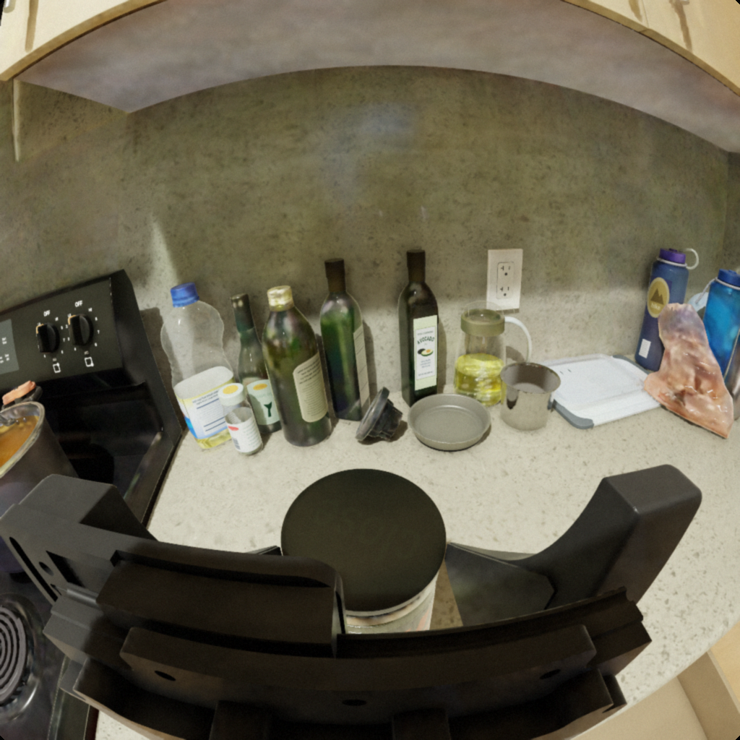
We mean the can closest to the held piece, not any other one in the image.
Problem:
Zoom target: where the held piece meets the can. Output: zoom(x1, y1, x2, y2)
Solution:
zoom(200, 440, 480, 720)
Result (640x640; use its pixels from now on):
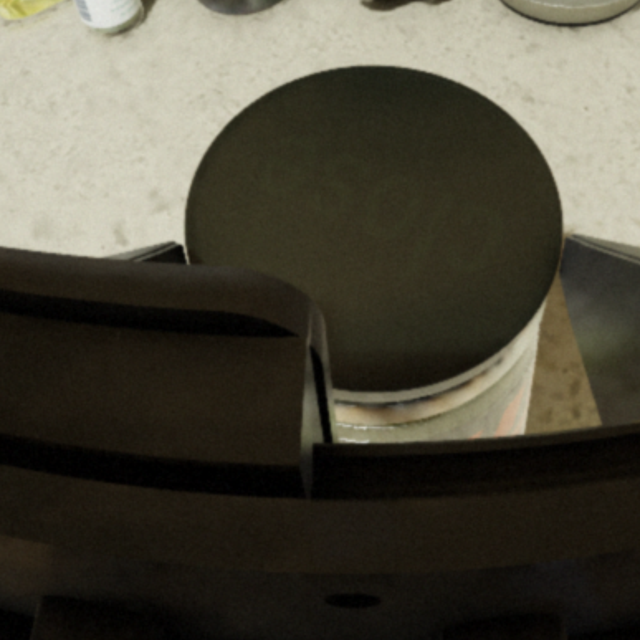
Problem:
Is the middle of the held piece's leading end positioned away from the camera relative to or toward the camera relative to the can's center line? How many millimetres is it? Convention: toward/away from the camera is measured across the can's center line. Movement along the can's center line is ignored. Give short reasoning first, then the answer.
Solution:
Lower end at (373, 229), can at (375, 255)
Gap along the axis ≈ 8.1 mm
Pushed straight on, it lands at (377, 249)
Its miss has a component of 5.5 px away from the camera
Scale that way ≈ 3.74 px/mm
Offset = 5.5 / 3.74 = 1.5 mm
Answer: away, 1.5 mm
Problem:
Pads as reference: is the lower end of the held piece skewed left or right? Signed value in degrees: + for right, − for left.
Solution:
-1
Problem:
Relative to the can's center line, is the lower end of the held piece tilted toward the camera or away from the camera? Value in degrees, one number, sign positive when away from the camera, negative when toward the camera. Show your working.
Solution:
If it were straight, the held piece would be seen about 35° from end-on
It's seen about 26° from end-on
Its rear end leans 35 - 26 = 9° toward the camera, so its lower end points away from the camera
Answer: 9
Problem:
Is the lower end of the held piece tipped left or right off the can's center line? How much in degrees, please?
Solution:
left, 4°
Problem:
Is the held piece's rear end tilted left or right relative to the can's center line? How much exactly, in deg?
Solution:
right, 4°
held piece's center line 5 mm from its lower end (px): (373, 218)
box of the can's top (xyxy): [207, 131, 545, 408]
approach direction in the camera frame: [0.08, 0.87, 0.48]
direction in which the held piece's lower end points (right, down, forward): [-0.01, 0.81, 0.59]
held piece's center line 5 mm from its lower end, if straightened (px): (371, 215)
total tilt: 9°
